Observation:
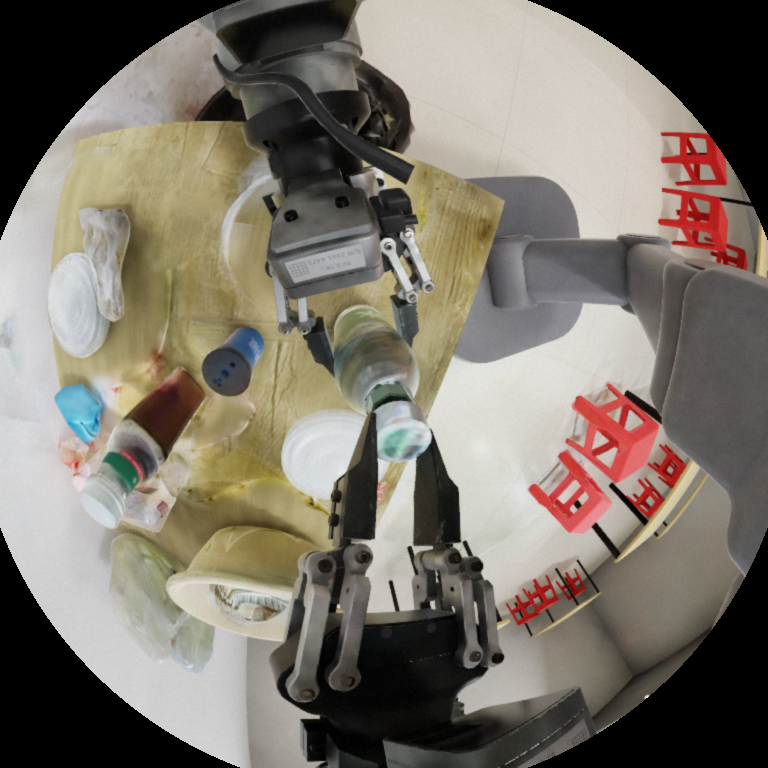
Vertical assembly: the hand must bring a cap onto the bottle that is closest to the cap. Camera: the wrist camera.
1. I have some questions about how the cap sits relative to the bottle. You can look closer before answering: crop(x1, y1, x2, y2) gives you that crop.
crop(350, 360, 450, 460)
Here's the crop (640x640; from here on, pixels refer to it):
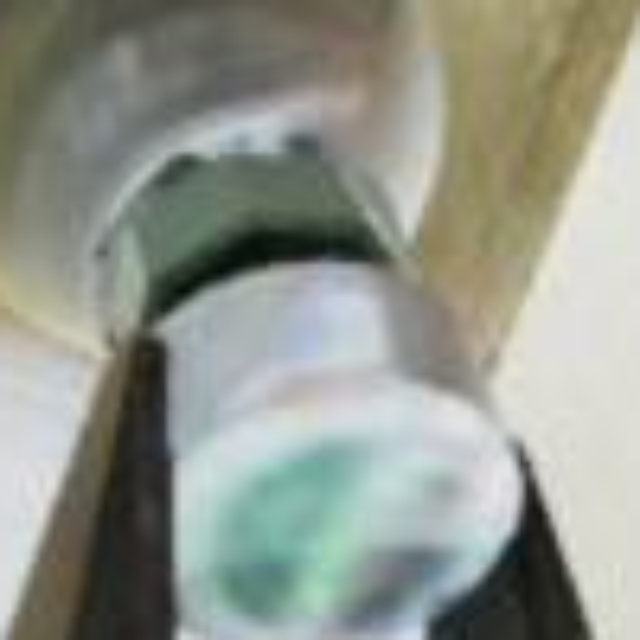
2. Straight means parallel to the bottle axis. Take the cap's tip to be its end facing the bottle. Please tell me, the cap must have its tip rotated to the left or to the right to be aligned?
To the left.
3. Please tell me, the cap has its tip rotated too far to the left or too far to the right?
Too far to the right.
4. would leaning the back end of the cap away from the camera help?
no
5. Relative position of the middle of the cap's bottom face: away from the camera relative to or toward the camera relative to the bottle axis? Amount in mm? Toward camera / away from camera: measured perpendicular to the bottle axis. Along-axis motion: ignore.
away, 3.1 mm
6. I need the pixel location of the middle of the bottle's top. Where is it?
(279, 347)
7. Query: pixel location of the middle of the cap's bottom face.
(299, 403)
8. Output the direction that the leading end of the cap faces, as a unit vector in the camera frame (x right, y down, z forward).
[-0.11, -0.59, 0.80]
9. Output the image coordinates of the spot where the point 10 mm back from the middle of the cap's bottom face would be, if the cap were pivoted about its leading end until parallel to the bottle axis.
(328, 476)
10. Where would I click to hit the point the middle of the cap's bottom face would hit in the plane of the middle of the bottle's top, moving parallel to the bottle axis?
(289, 377)
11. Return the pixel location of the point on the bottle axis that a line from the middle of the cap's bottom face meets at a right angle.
(289, 373)
